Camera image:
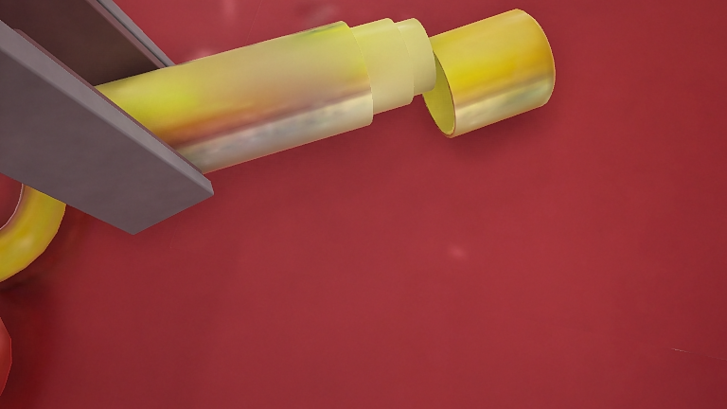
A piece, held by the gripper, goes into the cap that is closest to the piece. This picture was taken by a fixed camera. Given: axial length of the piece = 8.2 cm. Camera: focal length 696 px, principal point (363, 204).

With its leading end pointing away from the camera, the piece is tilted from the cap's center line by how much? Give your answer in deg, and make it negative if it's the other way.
2

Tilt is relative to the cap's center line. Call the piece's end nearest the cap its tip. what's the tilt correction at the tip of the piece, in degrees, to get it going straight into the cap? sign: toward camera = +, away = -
+2°

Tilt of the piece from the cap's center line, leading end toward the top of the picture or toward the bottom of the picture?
Down

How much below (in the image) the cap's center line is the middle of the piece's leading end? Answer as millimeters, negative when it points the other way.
-9

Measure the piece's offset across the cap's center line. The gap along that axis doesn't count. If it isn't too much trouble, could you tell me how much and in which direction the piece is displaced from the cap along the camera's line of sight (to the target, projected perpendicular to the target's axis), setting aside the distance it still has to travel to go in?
2 mm toward the camera

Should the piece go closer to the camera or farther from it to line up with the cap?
Farther
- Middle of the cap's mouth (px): (435, 89)
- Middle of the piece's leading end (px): (421, 55)
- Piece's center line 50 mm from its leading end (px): (211, 114)
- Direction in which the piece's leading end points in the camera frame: [0.94, -0.30, 0.18]
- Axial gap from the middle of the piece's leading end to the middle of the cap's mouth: 1 mm
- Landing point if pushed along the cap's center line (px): (426, 53)
